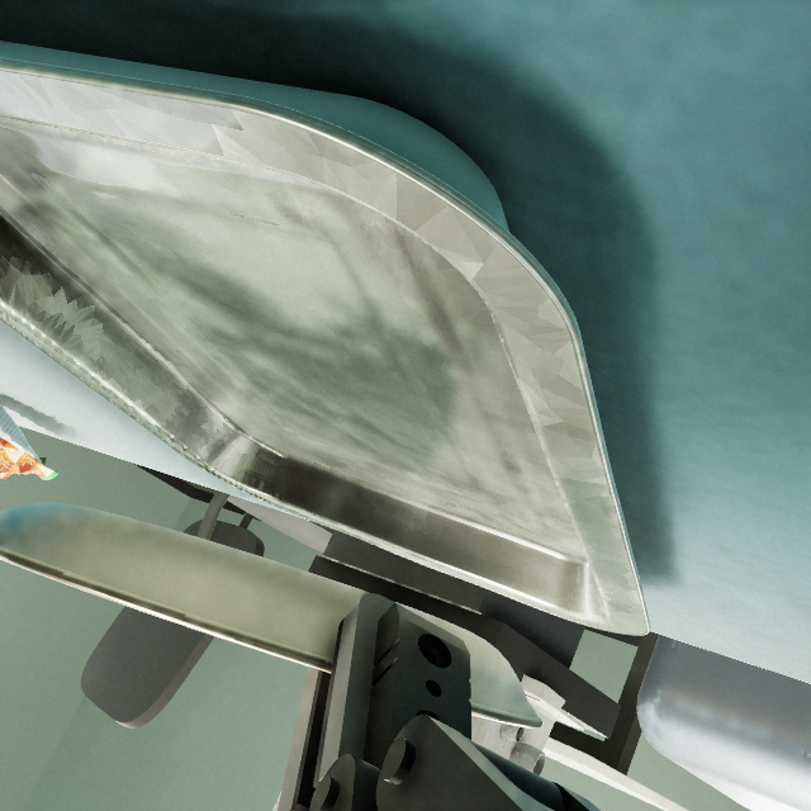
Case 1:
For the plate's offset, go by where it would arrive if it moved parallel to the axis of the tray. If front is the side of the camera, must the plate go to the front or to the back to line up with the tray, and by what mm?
To the back, 8.9 mm.
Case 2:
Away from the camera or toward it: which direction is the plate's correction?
Away from the camera.
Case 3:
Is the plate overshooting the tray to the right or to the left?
right
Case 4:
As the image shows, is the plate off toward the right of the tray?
Yes
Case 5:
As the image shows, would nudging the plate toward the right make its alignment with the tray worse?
Yes
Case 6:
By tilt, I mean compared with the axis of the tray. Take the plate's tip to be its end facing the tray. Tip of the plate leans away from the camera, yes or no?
No
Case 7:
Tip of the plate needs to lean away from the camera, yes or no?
Yes
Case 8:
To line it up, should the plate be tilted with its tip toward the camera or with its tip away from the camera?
Tilt it 2.1° with its tip away from the camera.
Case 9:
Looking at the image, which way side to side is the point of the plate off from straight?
Left
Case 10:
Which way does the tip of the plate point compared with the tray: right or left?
Left
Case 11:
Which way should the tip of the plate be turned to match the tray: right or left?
Right
